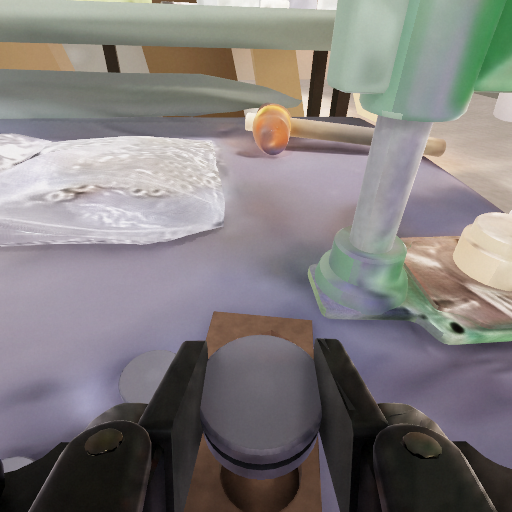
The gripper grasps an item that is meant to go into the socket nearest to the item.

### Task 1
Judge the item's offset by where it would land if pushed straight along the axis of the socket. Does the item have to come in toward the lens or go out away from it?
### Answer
out
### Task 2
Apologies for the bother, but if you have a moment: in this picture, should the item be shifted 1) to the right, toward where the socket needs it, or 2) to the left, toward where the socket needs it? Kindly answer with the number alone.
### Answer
1
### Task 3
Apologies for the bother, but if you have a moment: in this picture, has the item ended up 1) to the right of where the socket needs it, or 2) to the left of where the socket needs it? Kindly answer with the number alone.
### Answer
2
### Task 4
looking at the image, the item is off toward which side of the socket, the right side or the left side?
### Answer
the left side
